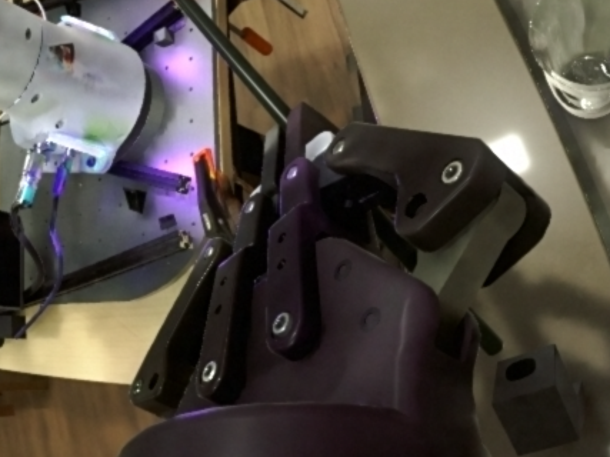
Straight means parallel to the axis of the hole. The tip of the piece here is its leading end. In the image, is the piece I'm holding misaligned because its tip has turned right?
Yes

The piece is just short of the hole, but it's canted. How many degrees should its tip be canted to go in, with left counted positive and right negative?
+14.8°

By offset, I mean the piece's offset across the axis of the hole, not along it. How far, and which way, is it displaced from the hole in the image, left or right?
5.1 mm left

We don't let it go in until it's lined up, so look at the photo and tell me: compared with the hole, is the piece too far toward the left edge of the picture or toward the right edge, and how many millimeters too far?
Toward the left edge, 5.1 mm

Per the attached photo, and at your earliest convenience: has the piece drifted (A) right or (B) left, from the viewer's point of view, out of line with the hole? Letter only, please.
B
